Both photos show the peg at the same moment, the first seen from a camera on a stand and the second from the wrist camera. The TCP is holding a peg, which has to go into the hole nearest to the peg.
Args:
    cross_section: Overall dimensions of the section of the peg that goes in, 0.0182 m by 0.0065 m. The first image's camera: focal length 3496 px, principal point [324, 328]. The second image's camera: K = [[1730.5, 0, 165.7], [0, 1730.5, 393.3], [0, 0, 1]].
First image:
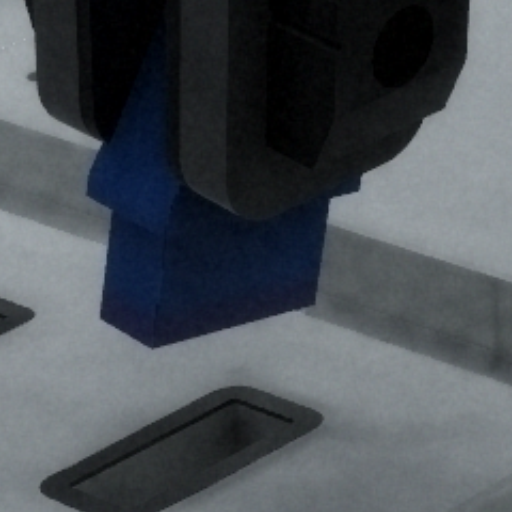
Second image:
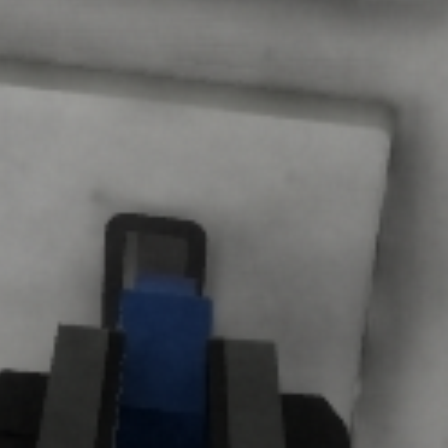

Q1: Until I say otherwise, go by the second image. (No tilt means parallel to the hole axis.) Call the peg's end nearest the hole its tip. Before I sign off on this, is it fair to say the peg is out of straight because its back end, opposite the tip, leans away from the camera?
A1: No
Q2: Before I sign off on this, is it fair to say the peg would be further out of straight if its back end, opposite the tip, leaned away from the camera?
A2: No
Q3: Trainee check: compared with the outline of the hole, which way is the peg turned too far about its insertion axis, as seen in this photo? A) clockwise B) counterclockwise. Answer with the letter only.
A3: A
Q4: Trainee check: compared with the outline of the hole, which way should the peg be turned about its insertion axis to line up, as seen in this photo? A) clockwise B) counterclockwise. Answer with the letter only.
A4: B
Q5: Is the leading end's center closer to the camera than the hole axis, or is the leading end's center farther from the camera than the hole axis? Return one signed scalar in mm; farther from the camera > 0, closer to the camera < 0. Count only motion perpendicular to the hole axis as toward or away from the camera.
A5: -2.4
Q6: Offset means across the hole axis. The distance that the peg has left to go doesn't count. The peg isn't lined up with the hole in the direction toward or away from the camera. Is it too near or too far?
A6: Too near
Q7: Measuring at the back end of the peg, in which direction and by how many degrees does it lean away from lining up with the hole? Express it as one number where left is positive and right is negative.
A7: -6°
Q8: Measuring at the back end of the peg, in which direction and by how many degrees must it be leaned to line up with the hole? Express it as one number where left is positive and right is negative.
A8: +6°
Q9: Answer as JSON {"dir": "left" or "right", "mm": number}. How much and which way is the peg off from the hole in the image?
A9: {"dir": "right", "mm": 2.2}
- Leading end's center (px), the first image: [208, 311]
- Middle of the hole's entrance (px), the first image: [182, 452]
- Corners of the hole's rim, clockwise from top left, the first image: [64, 484], [233, 396], [297, 420], [128, 511]
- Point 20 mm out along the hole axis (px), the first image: [160, 228]
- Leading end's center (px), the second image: [158, 351]
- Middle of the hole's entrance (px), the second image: [151, 307]
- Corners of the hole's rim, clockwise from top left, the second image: [124, 229], [188, 238], [178, 381], [116, 373]
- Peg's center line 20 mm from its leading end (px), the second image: [156, 427]
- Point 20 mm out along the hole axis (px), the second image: [122, 397]
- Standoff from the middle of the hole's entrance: 12.7 mm
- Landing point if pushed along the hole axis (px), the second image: [175, 296]
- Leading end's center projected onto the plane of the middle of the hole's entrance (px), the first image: [221, 452]
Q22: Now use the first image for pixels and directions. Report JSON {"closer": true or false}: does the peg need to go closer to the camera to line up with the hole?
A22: {"closer": false}
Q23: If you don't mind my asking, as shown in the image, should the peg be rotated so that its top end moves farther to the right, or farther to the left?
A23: Its top end should move 12° farther to the left.
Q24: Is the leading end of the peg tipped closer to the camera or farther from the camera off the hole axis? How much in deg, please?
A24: 0 degrees
